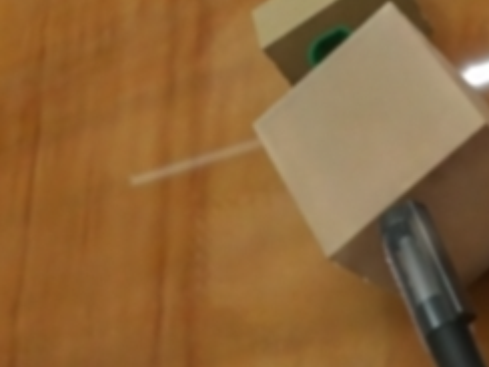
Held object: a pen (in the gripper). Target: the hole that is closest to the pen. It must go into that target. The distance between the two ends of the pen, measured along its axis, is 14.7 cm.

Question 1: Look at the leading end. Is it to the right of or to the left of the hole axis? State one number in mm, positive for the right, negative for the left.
+0.1
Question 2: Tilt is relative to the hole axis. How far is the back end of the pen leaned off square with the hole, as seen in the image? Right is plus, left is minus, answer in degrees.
2°
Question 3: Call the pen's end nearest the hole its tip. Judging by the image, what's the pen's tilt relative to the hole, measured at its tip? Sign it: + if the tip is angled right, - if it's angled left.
-2°
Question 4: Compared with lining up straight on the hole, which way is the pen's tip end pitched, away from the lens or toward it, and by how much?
Toward the lens, 11°
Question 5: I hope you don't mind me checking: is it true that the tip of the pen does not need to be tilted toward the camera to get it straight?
Yes
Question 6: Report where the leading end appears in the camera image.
(399, 215)
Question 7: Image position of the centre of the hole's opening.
(334, 51)
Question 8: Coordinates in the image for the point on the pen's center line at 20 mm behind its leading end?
(424, 270)
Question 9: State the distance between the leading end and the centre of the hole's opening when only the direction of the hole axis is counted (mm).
101.6
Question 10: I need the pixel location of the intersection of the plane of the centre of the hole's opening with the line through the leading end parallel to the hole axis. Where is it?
(335, 52)
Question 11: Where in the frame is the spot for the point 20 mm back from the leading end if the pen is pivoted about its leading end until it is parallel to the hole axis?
(418, 261)
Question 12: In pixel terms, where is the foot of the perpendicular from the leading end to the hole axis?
(399, 214)
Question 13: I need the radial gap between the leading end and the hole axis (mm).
0.4
